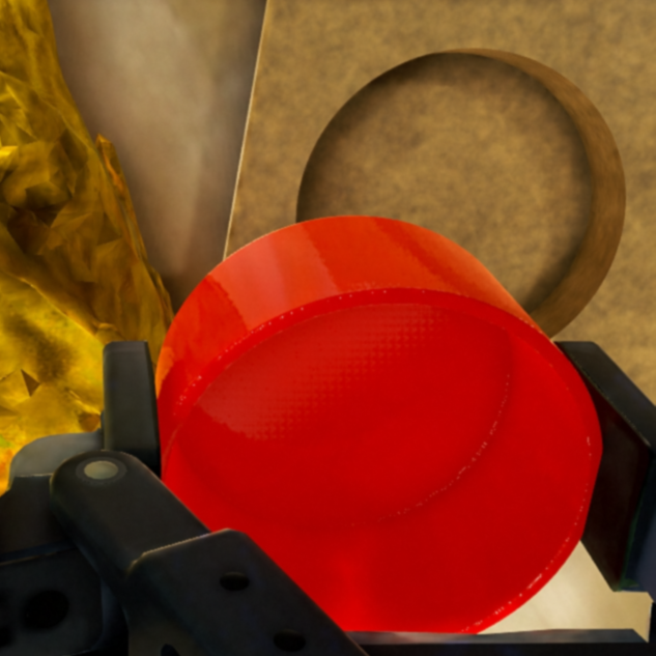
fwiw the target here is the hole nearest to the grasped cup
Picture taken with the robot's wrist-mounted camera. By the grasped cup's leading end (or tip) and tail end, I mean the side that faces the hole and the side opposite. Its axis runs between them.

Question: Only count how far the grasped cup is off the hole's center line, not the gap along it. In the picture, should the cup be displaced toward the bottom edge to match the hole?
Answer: No
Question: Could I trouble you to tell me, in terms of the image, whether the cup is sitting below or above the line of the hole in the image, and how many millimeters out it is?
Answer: Below, 23.8 mm
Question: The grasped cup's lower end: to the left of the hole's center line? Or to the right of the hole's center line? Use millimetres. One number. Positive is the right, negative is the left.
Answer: -25.8
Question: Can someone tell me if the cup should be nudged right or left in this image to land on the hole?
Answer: It should be nudged right.
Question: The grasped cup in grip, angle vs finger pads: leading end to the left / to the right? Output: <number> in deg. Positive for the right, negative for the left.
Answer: +0.8
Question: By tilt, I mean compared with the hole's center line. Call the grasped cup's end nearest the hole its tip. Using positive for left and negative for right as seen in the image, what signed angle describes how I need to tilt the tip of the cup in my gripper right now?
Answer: -4.4°
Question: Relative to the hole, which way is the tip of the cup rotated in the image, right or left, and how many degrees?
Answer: Left, 4.4 degrees
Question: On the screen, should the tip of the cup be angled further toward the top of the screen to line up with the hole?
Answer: No
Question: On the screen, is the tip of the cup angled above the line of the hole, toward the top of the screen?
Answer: Yes
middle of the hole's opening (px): (457, 216)
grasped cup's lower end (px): (335, 384)
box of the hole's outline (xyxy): [296, 49, 625, 371]
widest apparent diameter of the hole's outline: 339 px
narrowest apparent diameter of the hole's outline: 313 px
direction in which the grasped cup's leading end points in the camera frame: [0.01, -0.48, 0.88]
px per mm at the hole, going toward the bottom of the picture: 5.2
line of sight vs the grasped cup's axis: 29.9 degrees
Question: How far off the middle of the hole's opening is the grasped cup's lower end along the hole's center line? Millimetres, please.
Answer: Can't tell exactly when looking along the axis: about 23 to 45 mm. A side view would help.
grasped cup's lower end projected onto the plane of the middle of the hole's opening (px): (316, 334)
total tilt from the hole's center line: 13.7 degrees
